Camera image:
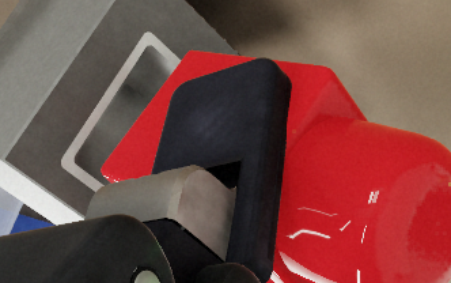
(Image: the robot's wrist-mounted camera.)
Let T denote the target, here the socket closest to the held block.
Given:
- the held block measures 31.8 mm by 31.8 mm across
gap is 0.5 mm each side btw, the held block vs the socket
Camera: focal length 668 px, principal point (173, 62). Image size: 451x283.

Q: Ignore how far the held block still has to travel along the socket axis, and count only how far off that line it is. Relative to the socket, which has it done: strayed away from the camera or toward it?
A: toward
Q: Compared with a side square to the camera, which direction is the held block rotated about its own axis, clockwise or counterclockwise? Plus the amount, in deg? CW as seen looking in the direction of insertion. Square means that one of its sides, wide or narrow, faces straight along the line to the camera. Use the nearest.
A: 23 deg clockwise
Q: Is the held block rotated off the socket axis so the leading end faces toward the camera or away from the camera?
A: Toward
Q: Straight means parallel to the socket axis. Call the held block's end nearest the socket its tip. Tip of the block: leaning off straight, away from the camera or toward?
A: Toward
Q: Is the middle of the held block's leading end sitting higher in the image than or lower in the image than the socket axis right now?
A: Lower
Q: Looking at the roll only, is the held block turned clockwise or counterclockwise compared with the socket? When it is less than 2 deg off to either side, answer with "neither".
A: Clockwise
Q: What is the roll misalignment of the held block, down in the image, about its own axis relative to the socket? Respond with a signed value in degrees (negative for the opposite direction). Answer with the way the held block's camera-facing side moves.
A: -4
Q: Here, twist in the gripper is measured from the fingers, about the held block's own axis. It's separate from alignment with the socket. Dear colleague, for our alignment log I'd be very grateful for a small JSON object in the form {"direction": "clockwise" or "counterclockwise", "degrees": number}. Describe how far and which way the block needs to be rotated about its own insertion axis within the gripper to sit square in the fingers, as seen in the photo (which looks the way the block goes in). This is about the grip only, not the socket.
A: {"direction": "counterclockwise", "degrees": 2}
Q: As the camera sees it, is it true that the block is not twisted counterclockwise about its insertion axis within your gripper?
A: Yes
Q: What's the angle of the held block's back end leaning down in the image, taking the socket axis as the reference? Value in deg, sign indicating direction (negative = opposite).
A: 5
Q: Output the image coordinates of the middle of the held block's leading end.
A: (190, 153)
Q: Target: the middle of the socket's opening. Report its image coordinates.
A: (160, 140)
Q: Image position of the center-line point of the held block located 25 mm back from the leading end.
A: (275, 181)
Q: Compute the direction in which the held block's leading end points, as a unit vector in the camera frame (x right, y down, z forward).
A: [-0.60, -0.09, 0.80]
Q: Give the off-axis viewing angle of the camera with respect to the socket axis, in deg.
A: 34
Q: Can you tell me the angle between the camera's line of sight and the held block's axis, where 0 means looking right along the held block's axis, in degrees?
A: 40
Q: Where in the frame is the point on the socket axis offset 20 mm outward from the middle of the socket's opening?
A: (211, 148)
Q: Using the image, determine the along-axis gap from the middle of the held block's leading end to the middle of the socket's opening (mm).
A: 18
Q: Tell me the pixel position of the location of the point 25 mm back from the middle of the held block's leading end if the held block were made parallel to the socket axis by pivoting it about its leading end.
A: (271, 167)
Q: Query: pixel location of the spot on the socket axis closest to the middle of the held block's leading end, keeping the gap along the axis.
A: (205, 147)
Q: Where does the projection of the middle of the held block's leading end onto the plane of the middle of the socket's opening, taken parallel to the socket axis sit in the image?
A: (145, 145)
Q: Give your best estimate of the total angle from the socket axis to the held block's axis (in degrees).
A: 6
